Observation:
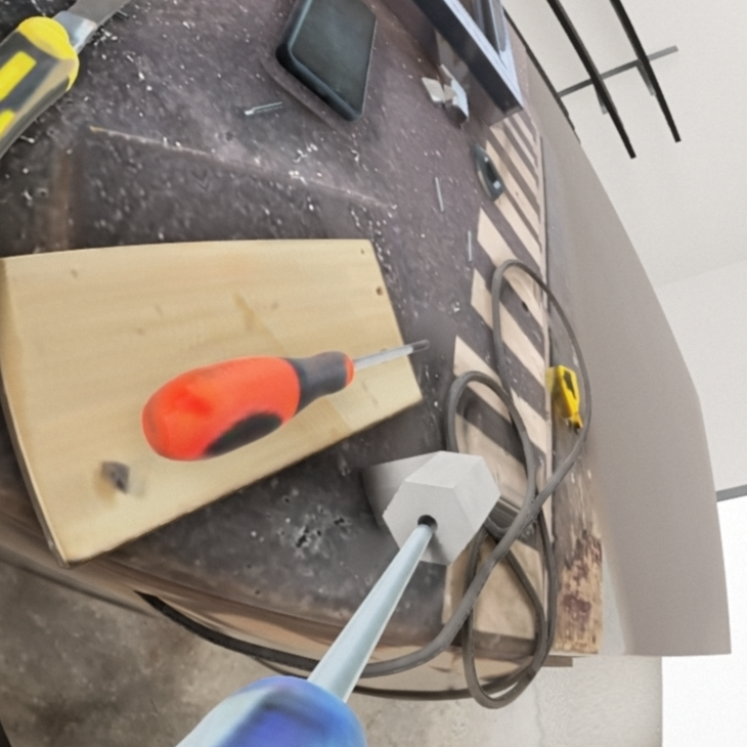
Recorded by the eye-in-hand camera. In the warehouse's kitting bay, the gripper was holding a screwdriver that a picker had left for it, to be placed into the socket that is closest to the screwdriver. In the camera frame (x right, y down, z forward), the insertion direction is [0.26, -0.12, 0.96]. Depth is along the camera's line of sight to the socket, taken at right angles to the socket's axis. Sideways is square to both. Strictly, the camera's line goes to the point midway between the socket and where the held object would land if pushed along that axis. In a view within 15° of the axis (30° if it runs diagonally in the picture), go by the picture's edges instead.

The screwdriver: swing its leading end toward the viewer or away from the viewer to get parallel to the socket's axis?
toward
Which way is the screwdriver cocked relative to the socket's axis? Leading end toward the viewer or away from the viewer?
away
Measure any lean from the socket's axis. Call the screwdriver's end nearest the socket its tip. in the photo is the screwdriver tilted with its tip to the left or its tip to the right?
left
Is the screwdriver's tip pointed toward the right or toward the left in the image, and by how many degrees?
Toward the left, 4°
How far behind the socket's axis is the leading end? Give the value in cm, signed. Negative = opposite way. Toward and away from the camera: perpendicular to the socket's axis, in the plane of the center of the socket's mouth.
0.2
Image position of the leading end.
[423, 531]
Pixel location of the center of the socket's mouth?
[427, 524]
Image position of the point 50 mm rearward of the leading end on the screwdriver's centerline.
[402, 571]
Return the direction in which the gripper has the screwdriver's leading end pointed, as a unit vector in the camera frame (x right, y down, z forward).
[0.03, 0.06, 1.00]
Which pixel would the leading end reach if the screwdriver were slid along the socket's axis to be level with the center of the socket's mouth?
[426, 528]
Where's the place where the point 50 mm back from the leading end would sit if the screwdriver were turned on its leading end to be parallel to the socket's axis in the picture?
[368, 592]
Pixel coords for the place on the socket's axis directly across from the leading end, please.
[424, 527]
